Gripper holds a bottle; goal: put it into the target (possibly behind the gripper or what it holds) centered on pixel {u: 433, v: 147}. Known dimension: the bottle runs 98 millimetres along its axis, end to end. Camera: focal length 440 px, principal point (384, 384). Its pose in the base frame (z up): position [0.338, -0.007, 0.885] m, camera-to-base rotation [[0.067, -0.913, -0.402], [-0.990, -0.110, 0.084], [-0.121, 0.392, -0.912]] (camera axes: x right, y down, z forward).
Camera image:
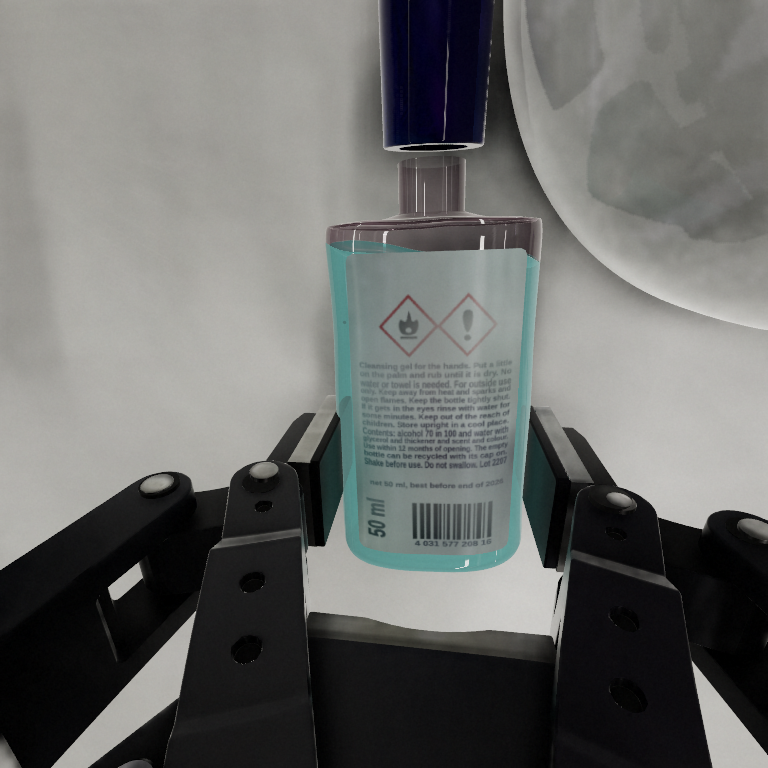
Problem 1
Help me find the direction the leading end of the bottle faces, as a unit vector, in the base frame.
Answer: [0.99, 0.11, -0.10]
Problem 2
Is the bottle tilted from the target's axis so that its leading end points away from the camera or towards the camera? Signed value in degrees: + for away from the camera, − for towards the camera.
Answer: +5
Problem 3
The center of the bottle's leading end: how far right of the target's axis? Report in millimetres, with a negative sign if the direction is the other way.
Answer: -0.3
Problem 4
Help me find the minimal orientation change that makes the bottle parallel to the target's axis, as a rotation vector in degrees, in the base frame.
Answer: [1, -5, 0]
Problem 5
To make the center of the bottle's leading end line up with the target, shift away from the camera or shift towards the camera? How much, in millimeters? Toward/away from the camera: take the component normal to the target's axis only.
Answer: 1.8 mm away
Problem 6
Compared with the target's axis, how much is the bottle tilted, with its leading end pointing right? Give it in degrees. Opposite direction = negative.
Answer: 0
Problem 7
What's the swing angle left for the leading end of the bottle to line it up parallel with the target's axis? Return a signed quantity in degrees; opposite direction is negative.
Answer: 0
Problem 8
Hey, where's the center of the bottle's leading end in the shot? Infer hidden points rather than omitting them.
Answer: (431, 162)
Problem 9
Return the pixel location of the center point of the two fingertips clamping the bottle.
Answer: (432, 428)
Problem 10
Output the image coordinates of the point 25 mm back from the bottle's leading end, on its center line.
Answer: (431, 278)
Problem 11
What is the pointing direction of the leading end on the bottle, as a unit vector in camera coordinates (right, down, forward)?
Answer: [-0.03, -0.95, -0.30]
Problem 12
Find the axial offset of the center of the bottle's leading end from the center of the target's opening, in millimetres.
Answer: 3.2
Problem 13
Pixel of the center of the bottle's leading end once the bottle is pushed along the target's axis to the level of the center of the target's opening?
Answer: (431, 146)
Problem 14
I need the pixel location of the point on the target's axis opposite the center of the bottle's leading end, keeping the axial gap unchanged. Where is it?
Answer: (433, 163)
